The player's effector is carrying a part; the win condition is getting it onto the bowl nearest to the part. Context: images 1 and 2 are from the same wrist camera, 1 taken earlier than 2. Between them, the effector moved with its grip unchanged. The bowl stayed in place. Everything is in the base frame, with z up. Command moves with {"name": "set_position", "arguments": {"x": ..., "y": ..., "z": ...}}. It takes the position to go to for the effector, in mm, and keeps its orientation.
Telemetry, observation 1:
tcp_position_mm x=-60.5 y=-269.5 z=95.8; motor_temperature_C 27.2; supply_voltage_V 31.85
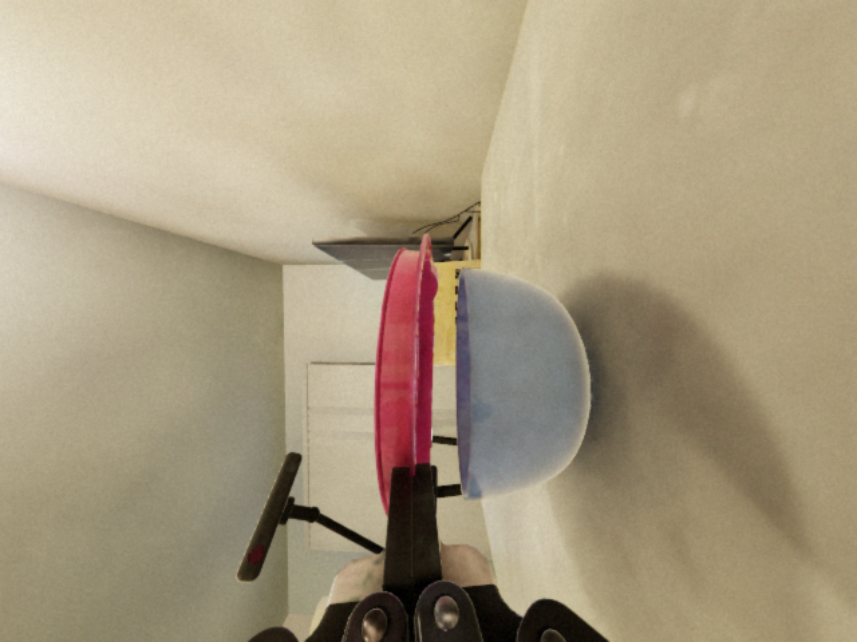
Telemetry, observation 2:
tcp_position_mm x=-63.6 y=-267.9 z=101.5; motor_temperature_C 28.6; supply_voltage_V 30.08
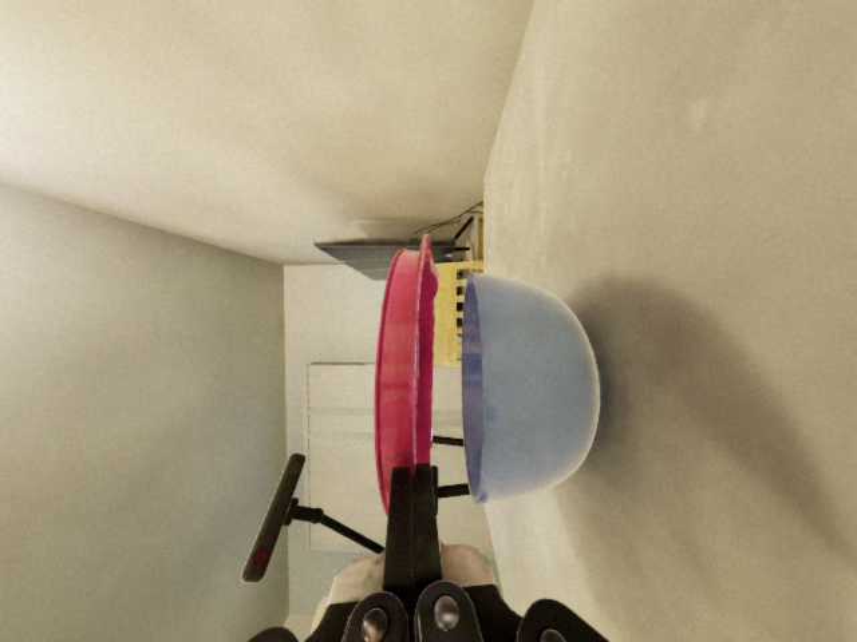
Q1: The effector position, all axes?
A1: x=-63.6 y=-267.9 z=101.5
